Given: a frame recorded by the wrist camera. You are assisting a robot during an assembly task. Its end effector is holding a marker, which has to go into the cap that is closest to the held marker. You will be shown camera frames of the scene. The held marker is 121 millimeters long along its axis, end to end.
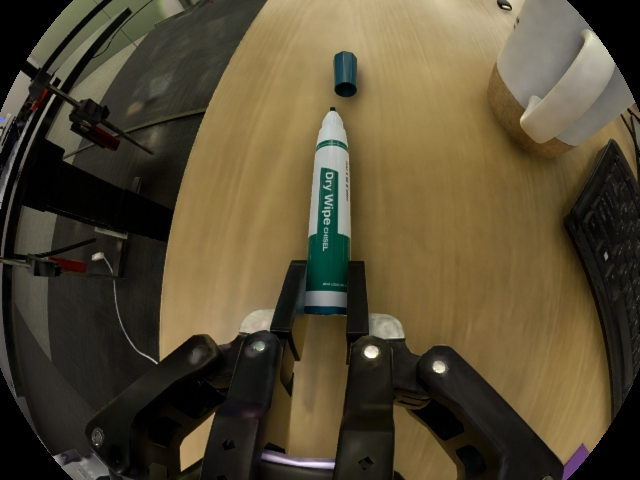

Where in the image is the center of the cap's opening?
(345, 89)
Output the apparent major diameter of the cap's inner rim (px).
20 px
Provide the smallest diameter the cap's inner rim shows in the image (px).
14 px
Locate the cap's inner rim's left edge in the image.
(335, 89)
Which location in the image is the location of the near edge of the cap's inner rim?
(345, 82)
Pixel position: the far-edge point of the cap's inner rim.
(345, 96)
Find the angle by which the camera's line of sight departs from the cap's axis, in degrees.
43 degrees
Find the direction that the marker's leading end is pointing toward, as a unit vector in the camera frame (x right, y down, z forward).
[0.05, -0.94, 0.33]
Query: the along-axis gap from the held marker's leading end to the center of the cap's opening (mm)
12 mm
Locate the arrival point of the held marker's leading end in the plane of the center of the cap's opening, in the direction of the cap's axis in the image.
(333, 96)
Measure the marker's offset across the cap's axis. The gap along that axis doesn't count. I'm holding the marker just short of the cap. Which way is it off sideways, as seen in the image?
Left.
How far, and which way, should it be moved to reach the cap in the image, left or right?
8 mm right
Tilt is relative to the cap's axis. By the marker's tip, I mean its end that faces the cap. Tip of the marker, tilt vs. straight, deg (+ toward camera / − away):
-9°
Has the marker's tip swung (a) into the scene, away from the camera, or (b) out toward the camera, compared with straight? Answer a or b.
a
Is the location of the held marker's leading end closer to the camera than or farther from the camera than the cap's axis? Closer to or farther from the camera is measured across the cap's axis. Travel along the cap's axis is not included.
farther
